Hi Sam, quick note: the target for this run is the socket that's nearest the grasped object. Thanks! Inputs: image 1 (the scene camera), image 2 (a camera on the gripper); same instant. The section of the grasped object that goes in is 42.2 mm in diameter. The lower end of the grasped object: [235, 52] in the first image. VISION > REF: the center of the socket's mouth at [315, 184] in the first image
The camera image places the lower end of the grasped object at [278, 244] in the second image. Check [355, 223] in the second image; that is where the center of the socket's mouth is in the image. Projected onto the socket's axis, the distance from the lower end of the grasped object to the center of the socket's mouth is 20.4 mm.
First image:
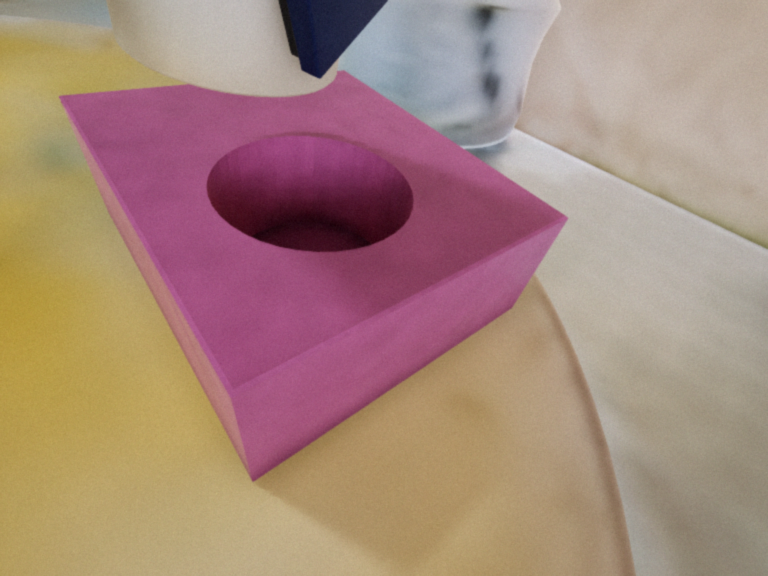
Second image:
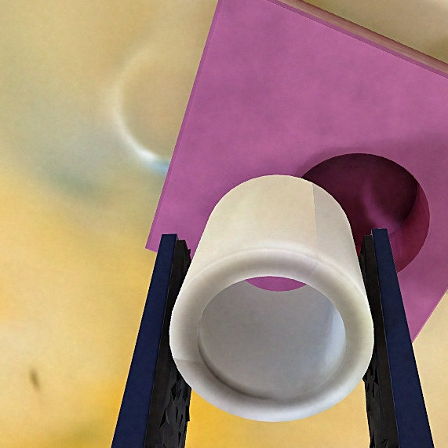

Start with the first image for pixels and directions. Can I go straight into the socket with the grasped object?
Not yet. Swing the grasped object's tail end 4° to the left, pivoting on its leading end. Shift the grasped object 15.9 mm to the right and 16.3 mm toward the viewer. Then slide it straight in.
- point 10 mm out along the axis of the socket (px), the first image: [317, 143]
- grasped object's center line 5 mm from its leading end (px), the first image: [234, 25]
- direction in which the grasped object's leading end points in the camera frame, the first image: [-0.24, 0.67, 0.70]
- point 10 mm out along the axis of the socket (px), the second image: [356, 237]
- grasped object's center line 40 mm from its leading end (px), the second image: [272, 322]
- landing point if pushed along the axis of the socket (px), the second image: [284, 215]
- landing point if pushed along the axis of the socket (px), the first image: [245, 145]
